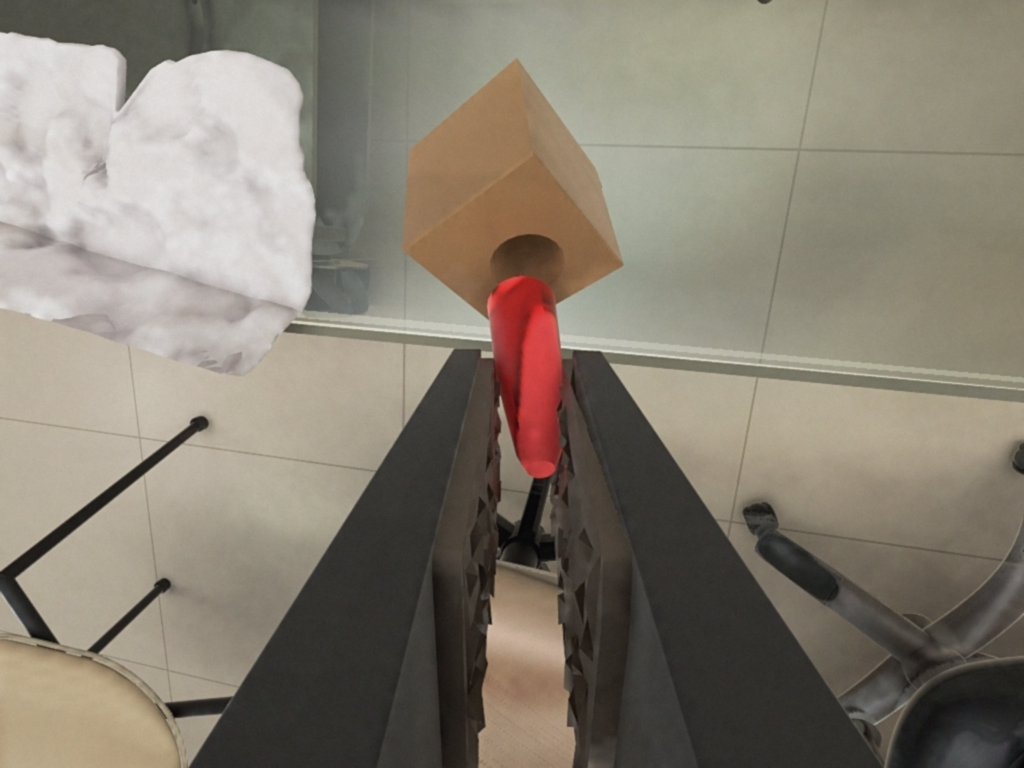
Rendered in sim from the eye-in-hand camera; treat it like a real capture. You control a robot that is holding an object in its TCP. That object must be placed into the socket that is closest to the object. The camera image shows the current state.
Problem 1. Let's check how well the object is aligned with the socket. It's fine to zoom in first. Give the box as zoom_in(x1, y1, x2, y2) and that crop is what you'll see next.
zoom_in(300, 150, 700, 550)
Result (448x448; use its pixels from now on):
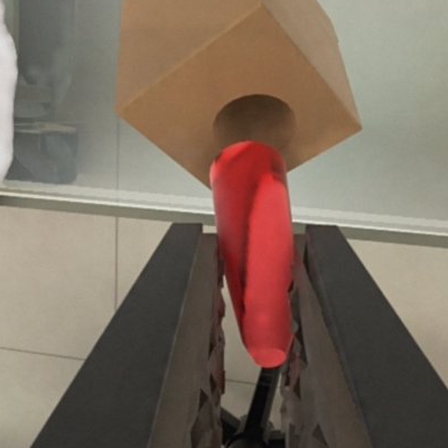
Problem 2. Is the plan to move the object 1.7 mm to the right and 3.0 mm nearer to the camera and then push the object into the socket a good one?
No. Swing the object's tail end 7.6 deg further from the camera, pivoting on its leading end. Then make that move, and slide it straight in.
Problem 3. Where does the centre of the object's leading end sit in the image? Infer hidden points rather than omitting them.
[248, 173]
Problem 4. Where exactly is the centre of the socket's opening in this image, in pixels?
[254, 128]
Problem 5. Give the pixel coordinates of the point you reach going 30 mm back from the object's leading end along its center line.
[267, 341]
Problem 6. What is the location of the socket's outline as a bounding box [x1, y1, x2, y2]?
[212, 94, 296, 160]
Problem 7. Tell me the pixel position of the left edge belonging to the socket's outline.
[212, 134]
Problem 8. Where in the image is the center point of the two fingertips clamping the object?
[252, 317]
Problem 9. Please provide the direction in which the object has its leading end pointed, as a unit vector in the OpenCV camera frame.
[-0.06, -0.72, 0.70]
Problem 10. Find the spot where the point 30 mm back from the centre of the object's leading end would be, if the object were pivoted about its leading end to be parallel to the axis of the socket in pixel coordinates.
[269, 360]
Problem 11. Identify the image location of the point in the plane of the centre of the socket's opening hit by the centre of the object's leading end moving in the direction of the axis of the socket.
[245, 145]
